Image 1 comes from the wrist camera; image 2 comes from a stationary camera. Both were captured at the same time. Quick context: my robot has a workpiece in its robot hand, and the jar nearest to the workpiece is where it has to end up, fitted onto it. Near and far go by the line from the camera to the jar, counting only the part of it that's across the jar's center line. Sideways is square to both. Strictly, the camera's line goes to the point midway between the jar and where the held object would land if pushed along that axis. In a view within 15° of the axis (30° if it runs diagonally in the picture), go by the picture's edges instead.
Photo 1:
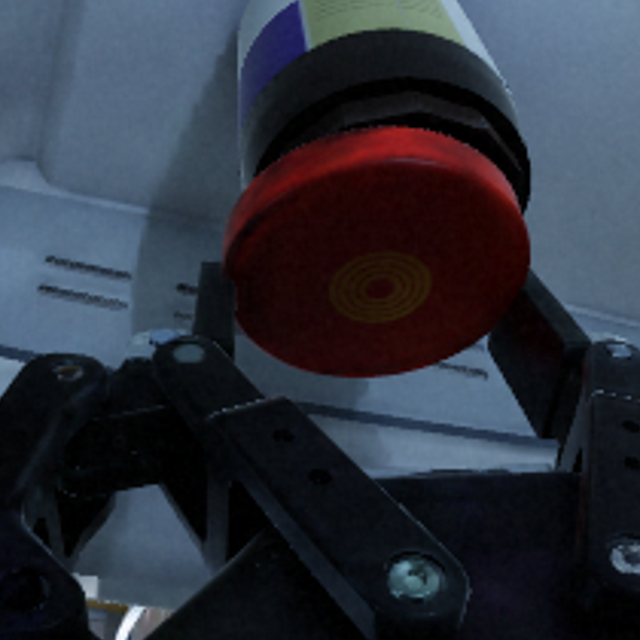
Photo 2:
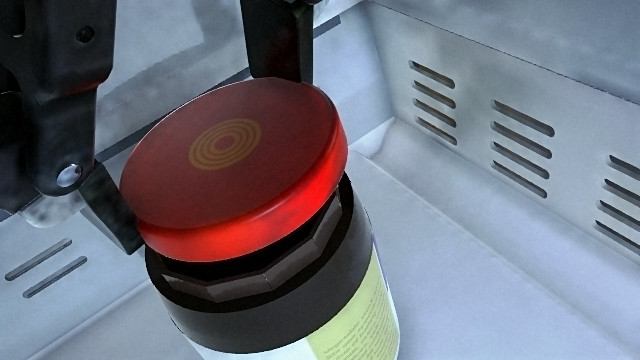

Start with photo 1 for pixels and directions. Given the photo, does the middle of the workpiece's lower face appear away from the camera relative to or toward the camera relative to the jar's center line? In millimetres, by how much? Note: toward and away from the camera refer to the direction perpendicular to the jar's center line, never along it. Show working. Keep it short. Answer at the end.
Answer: Photo 1: leading end at (373, 250), jar at (398, 226)
Photo 2: leading end at (239, 171), jar at (238, 198)
Let g be the gap along the axis, d the offset away from photo 1's camera, and s the offset to the right in photo 1
s ≈ -6.4 mm
In photo 1 it looks 3.7 mm out along the axis: 0.67 g + 0.74 d + 0.02 s = 3.7
In photo 2 it looks 4.0 mm across the axis (right is positive): -0.66 d - 0.75 s = 4.0
Solving: g = 4.4 mm, d = 1.2 mm
Final answer: Away, 1.2 mm
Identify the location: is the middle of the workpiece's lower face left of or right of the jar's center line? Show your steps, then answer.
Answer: Leading end at (373, 250), jar at (398, 226)
Gap along the axis ≈ 4.5 mm
Pushed straight on, it lands at (370, 236)
Its miss has a component of 29.4 px left
Scale that way ≈ 4.64 px/mm
Offset = 29.4 / 4.64 = 6.3 mm
Final answer: Left
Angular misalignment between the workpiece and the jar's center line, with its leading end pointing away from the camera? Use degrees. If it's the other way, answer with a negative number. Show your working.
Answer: Leading end at (373, 250)
10 mm back along its center line: (379, 285)
If it were straight, that would be at (379, 283)
The difference has a component of 1.1 px away from the camera
At about 3.45 px/mm, that's 1.1 / 3.45 = 0.3 mm
Its back end leans asin(0.3 / 10) = 2° that way, so its leading end points toward the camera
Final answer: -2
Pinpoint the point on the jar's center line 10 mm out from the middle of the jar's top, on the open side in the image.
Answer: (406, 258)
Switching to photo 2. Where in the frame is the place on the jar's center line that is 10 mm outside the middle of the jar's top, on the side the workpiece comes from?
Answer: (225, 174)
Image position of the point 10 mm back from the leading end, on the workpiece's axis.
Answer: (226, 145)
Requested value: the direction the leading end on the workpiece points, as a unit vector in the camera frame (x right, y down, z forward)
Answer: [0.27, 0.70, 0.66]
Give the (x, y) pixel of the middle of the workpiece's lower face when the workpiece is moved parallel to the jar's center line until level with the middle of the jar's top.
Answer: (245, 182)
